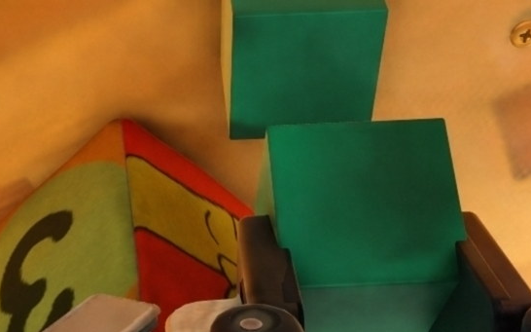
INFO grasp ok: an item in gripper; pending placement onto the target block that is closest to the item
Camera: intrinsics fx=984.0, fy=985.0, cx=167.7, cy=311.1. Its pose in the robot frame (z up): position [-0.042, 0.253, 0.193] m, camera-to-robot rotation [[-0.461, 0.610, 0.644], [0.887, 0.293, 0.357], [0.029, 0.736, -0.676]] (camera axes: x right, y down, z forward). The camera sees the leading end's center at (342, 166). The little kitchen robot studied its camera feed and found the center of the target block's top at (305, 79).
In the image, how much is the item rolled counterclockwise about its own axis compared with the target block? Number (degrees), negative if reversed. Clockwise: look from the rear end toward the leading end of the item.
0
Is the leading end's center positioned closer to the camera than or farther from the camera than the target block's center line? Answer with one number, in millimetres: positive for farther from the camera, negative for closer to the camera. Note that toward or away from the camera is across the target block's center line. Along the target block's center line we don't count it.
-0.2
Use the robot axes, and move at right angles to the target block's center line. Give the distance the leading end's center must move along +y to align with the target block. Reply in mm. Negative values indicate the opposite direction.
-2.1
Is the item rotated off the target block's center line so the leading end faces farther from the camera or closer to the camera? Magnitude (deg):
Closer, 20°
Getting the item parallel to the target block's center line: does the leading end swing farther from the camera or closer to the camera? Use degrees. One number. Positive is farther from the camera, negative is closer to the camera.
+20
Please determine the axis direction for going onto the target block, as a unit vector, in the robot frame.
[0.00, 0.00, -1.00]
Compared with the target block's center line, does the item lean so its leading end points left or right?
Right
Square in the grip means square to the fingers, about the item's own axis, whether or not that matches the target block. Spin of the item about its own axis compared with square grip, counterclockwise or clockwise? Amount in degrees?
Clockwise, 1°
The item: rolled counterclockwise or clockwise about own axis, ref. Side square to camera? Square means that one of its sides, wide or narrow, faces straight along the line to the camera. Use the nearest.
Clockwise
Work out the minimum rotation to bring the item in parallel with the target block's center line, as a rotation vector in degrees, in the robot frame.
[11, -18, 0]
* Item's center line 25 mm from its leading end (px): (359, 296)
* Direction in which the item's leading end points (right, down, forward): [-0.05, -0.93, 0.38]
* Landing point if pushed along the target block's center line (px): (320, 74)
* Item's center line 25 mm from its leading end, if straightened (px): (365, 266)
